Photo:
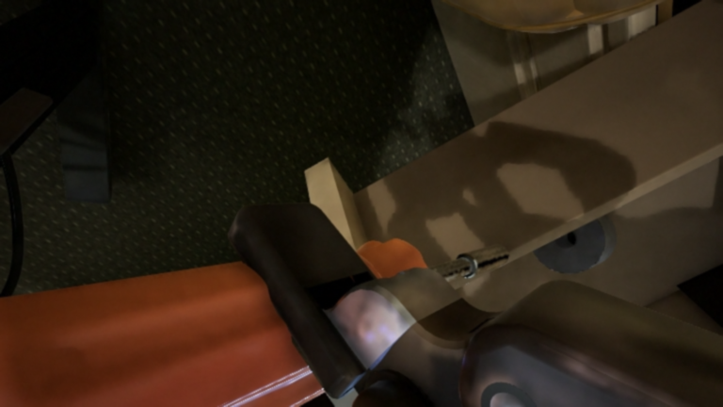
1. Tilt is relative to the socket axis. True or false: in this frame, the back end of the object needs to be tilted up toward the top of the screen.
True
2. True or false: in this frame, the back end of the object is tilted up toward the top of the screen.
False
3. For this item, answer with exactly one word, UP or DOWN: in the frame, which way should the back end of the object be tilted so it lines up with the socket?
UP
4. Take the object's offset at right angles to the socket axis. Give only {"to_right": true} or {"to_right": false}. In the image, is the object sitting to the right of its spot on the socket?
{"to_right": false}
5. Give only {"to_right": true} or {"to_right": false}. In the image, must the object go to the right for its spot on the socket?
{"to_right": true}
